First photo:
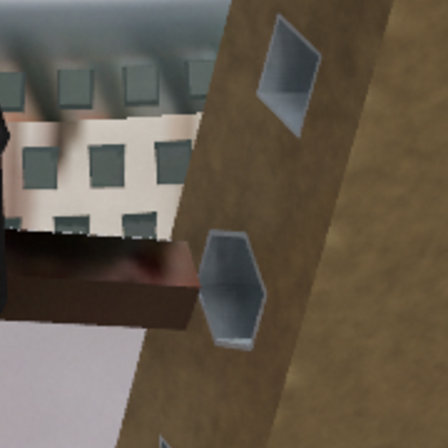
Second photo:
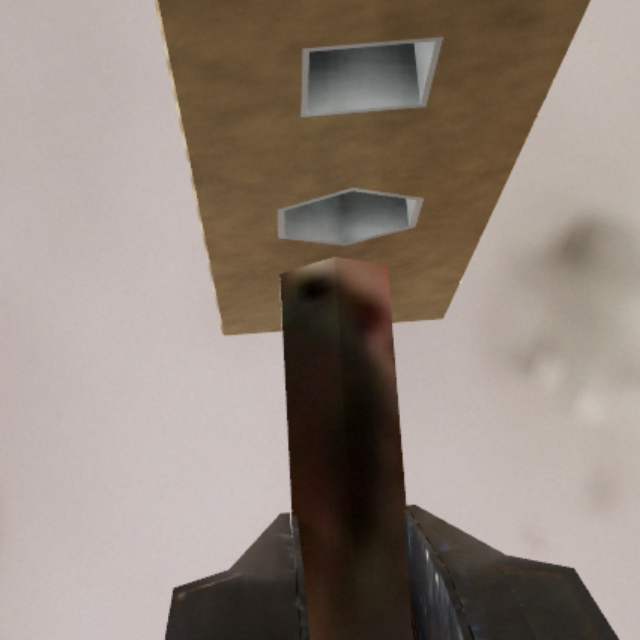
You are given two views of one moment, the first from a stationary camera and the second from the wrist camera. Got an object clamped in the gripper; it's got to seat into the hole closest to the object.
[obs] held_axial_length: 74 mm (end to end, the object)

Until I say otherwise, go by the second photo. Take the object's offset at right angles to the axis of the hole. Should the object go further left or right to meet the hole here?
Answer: right

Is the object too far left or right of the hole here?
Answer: left

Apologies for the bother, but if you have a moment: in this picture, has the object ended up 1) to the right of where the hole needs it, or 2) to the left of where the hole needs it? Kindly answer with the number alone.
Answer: 2

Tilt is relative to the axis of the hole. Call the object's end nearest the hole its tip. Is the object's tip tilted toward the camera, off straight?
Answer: No.
